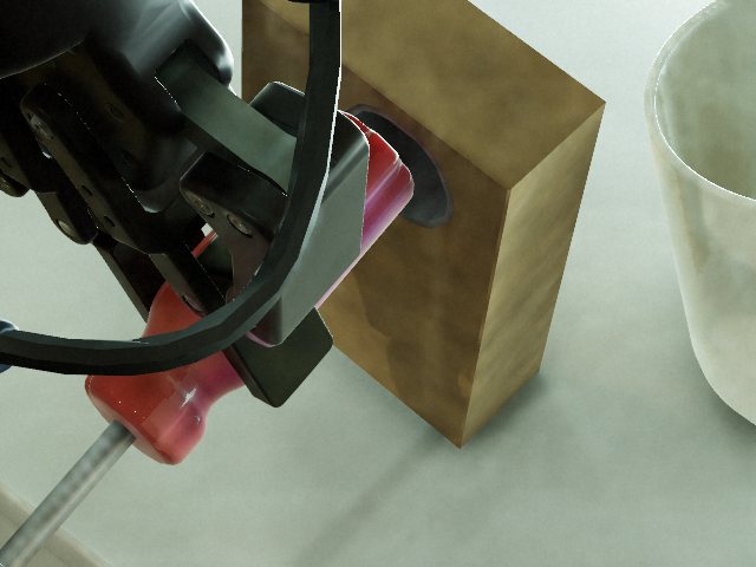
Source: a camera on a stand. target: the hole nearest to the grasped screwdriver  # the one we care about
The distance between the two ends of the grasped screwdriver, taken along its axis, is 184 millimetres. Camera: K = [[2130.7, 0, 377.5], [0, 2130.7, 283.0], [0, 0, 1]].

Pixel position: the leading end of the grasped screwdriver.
(371, 146)
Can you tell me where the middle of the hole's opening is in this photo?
(396, 167)
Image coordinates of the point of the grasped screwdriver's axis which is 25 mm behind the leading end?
(303, 224)
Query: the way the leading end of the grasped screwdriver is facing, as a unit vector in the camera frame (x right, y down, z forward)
[0.63, -0.73, 0.28]
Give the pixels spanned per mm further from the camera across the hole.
1.9
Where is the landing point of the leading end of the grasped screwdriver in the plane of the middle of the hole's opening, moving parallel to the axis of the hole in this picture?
(393, 127)
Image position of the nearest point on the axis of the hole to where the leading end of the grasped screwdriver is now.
(374, 186)
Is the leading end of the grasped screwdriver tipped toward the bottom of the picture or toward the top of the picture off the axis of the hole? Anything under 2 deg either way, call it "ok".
up
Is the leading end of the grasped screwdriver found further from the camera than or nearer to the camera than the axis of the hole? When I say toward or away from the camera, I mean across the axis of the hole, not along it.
nearer
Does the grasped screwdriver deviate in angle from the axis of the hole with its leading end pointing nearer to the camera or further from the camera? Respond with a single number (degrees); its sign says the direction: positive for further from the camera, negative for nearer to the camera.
-8.4
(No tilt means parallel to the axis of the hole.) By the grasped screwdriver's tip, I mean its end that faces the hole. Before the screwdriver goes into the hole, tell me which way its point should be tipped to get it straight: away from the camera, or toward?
Away
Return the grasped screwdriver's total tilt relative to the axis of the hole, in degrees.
11.0
